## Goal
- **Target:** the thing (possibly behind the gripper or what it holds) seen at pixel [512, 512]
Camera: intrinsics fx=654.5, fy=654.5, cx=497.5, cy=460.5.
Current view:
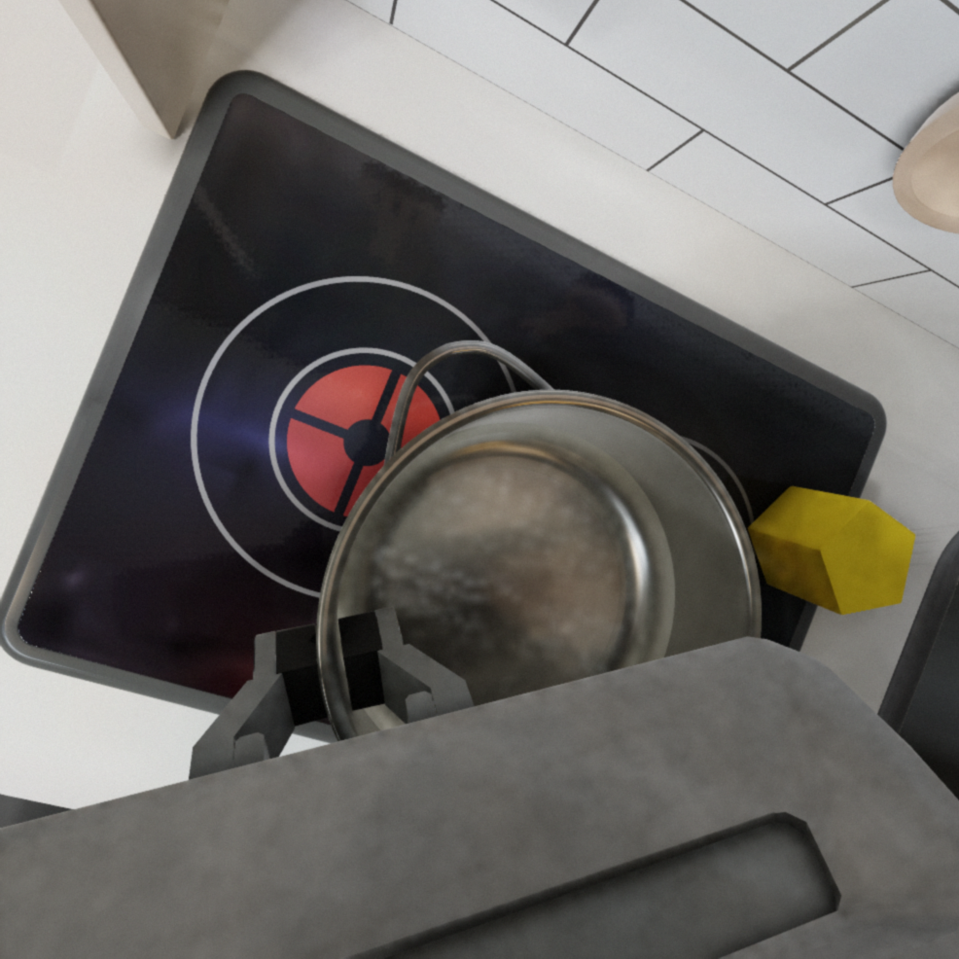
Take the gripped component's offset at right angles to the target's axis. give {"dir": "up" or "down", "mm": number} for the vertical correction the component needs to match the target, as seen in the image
{"dir": "up", "mm": 24.7}
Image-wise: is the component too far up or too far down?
Too far down
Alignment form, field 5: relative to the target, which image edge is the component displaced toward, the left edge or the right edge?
Left edge
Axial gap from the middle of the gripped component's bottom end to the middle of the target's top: 12.0 mm
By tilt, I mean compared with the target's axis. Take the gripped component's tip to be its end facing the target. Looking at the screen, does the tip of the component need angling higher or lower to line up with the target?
Higher
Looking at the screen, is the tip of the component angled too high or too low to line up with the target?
Too low
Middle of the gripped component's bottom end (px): (504, 591)
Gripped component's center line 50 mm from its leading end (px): (556, 621)
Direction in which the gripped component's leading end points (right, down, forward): [-0.26, 0.04, 0.96]
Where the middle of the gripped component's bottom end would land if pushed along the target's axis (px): (495, 582)
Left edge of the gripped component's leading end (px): (357, 603)
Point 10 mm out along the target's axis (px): (520, 517)
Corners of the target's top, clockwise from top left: (236, 86), (880, 418), (718, 828), (8, 641)
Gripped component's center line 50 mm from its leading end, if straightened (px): (554, 645)
